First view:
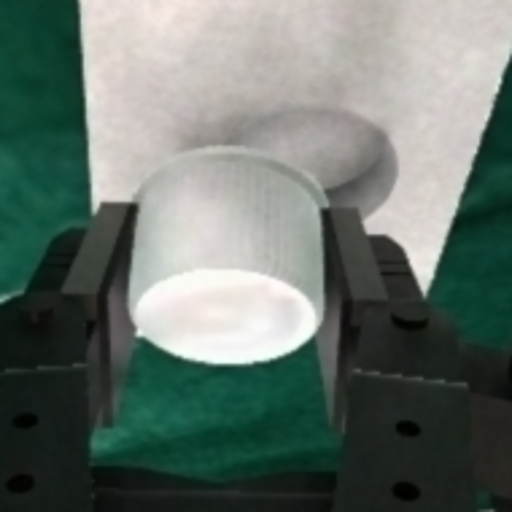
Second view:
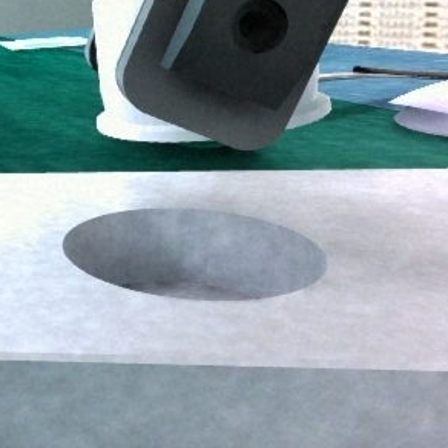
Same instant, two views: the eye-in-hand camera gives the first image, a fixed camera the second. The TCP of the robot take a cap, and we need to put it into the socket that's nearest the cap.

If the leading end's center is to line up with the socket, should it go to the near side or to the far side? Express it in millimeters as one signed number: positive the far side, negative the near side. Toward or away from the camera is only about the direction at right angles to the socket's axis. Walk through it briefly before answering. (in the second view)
The second view: leading end at [207, 116], socket at [187, 246]
The first view: leading end at [229, 211], socket at [305, 175]
Let g be the gap along the axis, d the offset away from the second view's camera, and s the offset to the right in the second view
s ≈ 2.5 mm
In the second view it looks 20.7 mm out along the axis: 0.94 g + 0.35 d = 20.7
In the first view it looks -13.8 mm across the axis (right is positive): -0.93 d + 0.37 s = -13.8
Solving: g = 16.1 mm, d = 15.8 mm
Final answer: -15.8
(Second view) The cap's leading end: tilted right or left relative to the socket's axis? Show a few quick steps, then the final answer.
Leading end at [207, 116]
10 mm back along its center line: [201, 54]
If it were straight, that would be at [208, 53]
The difference has a component of 7.2 px left
At about 6.77 px/mm, that's 7.2 / 6.77 = 1.1 mm
Its rear end leans asin(1.1 / 10) = 6° that way, so its leading end points right
Final answer: right
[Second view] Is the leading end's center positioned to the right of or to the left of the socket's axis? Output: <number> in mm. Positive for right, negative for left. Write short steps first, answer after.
Leading end at [207, 116], socket at [187, 246]
Gap along the axis ≈ 16.2 mm
Pushed straight in, it lands at [205, 213]
Its miss has a component of 17.5 px right
Scale that way ≈ 6.89 px/mm
Offset = 17.5 / 6.89 = 2.5 mm
Final answer: 2.5
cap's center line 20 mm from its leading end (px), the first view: [226, 309]
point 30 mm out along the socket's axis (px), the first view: [314, 297]
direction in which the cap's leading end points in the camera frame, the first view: [0.02, -0.77, 0.64]
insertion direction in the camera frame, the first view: [0.00, -0.70, 0.71]
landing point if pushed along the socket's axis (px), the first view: [230, 149]
